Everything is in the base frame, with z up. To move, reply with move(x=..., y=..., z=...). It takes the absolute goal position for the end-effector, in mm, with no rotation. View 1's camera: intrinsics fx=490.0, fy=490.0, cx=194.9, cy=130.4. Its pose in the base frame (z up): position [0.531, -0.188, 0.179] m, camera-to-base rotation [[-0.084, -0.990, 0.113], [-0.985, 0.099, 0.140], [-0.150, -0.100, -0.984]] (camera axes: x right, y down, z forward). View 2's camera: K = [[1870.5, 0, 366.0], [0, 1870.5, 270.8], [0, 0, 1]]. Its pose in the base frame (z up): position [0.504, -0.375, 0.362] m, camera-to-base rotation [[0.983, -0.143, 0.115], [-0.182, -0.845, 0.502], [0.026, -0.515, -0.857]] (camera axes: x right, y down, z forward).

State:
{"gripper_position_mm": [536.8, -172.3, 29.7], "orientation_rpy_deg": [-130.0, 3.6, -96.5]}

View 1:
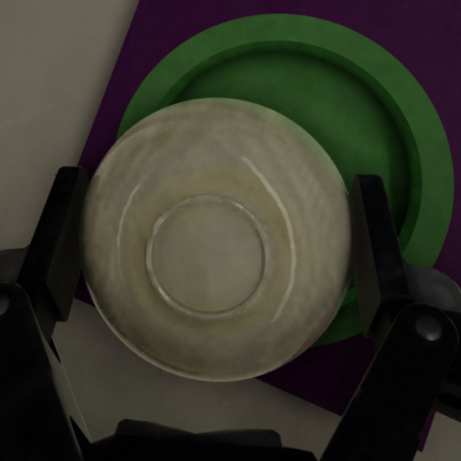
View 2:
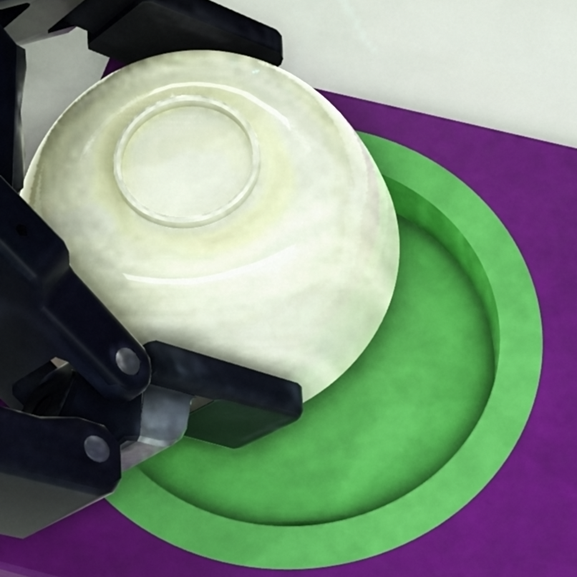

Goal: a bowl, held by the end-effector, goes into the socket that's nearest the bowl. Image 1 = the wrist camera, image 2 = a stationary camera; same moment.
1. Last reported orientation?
[-130.0, 3.6, -96.5]

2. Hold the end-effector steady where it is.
move(x=536.8, y=-172.3, z=29.7)
